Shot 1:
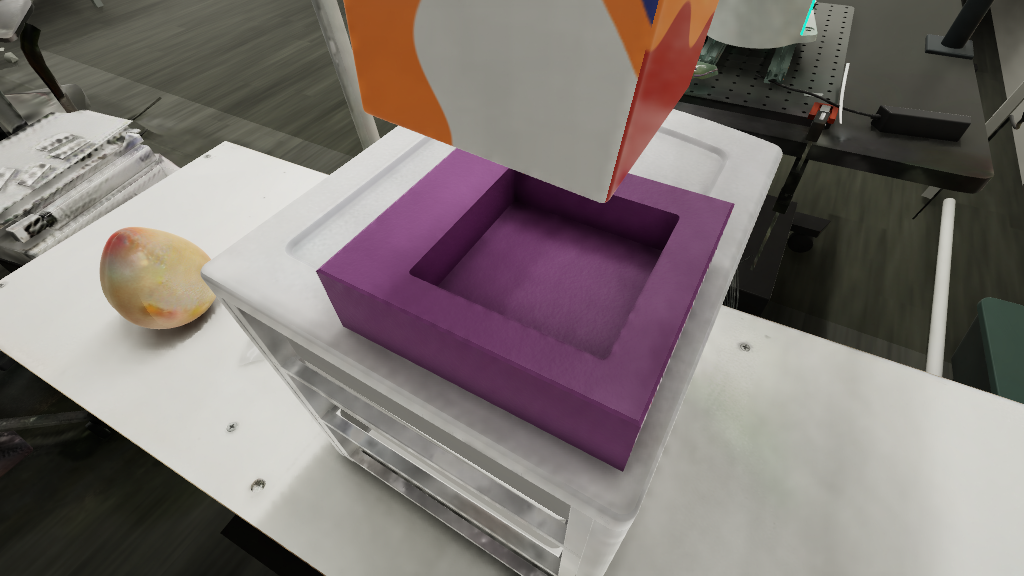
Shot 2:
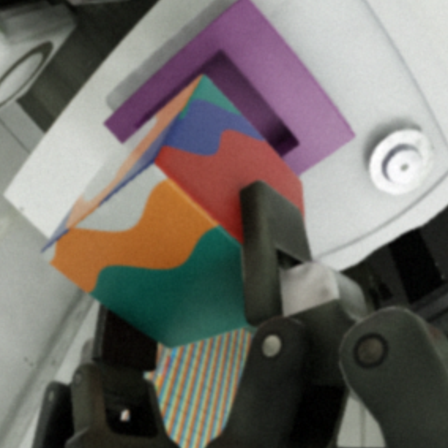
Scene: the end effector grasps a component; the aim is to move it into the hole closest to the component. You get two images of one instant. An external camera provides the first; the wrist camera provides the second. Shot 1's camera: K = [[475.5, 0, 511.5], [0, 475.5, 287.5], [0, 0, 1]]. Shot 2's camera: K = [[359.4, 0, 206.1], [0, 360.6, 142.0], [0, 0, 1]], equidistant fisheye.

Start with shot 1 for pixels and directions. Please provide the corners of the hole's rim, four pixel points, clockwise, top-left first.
(512, 163), (681, 215), (605, 360), (406, 273)
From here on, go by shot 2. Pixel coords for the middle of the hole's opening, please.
(215, 134)
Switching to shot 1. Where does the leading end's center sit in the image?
(538, 100)
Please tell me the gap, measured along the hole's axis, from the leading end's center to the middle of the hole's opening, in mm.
46.3 mm
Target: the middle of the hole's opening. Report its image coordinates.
(550, 243)
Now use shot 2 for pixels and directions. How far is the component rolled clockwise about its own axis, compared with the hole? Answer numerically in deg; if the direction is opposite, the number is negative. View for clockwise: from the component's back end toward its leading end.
-1
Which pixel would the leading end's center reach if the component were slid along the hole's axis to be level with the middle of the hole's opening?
(216, 126)
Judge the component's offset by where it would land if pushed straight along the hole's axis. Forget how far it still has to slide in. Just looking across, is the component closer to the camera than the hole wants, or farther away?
closer
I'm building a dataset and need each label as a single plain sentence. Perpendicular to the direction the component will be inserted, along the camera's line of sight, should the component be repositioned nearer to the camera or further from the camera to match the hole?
It should be repositioned further from the camera.
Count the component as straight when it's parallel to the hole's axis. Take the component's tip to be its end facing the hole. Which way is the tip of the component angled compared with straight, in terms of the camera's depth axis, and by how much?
Toward the camera, 5°
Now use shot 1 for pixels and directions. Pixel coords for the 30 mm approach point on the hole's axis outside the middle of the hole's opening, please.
(553, 159)
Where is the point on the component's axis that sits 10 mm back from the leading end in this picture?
(542, 56)
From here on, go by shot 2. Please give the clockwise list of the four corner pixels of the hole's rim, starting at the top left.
(132, 125), (220, 48), (300, 143), (210, 205)
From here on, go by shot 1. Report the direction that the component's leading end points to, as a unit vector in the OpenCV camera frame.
[-0.06, 0.66, 0.75]
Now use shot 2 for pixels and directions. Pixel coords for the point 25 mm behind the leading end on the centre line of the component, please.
(187, 211)
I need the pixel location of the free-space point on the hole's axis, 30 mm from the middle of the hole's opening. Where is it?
(206, 160)
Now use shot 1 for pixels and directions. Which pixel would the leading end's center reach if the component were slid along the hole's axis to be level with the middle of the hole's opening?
(536, 244)
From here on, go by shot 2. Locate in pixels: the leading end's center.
(201, 170)
